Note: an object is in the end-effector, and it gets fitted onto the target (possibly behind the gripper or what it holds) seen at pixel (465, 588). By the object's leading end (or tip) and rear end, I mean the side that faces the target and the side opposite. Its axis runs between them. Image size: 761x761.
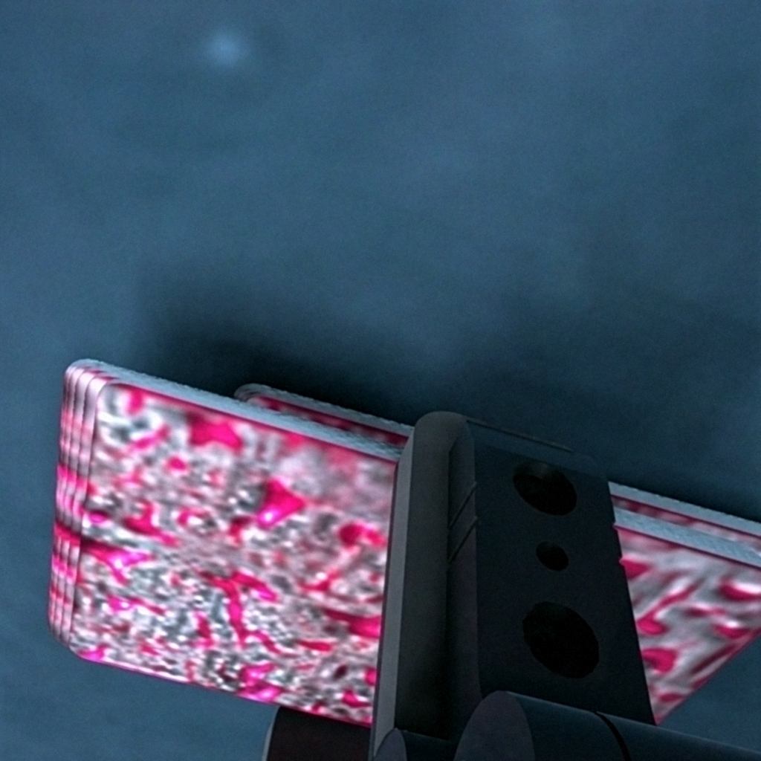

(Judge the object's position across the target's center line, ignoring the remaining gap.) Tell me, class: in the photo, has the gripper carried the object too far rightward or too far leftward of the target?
It has carried it too far leftward.
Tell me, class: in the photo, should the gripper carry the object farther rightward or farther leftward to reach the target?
It should carry it farther rightward.
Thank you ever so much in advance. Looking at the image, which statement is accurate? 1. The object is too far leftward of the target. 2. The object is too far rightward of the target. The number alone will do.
1
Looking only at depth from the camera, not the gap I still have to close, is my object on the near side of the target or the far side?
It's on the near side.
